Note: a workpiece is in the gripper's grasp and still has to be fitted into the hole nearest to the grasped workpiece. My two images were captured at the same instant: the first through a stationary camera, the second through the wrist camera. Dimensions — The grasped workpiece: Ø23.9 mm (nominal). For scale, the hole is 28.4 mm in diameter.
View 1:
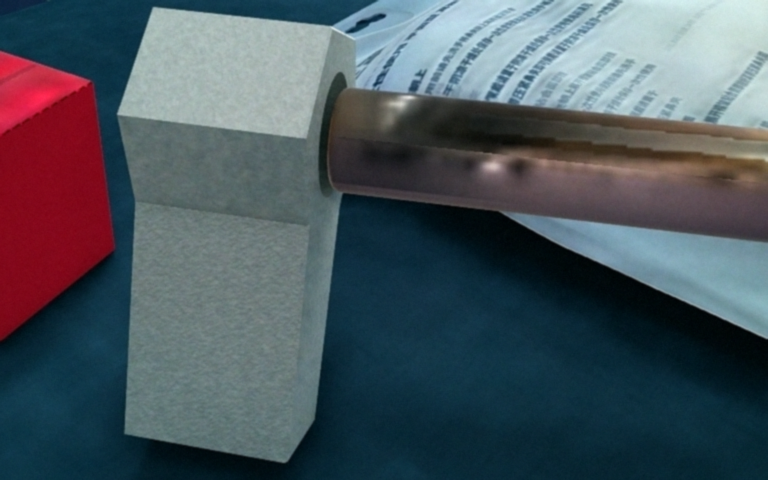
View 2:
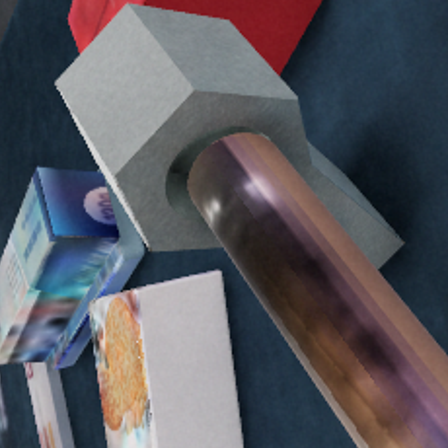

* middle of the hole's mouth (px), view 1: [334, 135]
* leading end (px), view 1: [337, 139]
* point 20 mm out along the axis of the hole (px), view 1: [421, 146]
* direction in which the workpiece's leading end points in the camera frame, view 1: [-0.98, -0.12, 0.13]
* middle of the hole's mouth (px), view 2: [224, 176]
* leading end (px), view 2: [234, 172]
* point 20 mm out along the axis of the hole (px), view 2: [261, 227]
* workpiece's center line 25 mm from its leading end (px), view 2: [280, 235]
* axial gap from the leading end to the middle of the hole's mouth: 0.4 mm
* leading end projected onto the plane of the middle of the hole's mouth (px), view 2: [233, 171]
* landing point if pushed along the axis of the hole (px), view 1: [336, 139]
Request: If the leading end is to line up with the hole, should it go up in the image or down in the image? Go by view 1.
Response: up
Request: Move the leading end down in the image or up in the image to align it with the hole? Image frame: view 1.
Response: up
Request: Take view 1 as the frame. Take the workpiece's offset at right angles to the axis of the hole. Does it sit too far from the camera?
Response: Yes.
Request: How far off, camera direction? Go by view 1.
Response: 2.4 mm too far from the camera.
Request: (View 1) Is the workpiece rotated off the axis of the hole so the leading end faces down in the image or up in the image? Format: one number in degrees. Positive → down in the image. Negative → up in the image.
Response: 1
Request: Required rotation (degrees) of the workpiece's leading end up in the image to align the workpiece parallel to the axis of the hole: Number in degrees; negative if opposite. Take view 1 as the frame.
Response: 1
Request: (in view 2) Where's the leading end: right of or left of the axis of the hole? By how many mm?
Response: right, 2.5 mm
